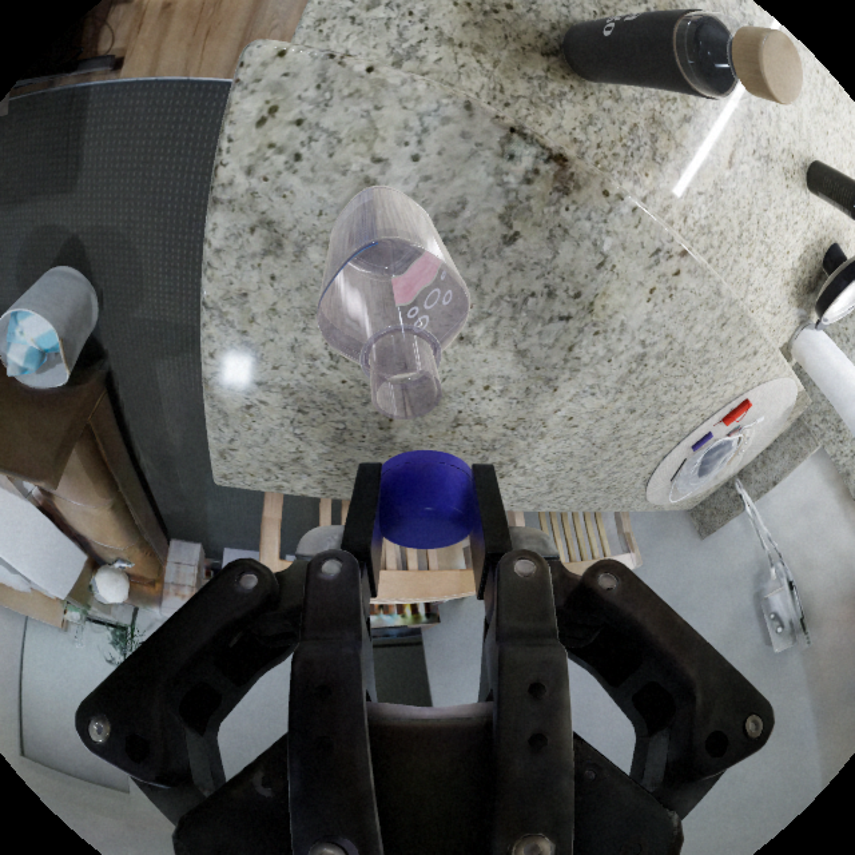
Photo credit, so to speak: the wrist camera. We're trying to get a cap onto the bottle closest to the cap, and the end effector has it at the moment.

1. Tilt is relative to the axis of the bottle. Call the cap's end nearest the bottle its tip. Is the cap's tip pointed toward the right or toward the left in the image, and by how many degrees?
Toward the right, 9°
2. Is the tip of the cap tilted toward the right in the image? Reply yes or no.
yes
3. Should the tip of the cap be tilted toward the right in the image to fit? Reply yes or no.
no
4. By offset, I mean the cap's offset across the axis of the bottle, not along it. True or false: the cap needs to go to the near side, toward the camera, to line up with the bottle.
True
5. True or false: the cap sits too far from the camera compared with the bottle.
True
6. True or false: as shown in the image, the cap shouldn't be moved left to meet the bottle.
False
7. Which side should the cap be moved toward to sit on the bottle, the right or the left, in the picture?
left
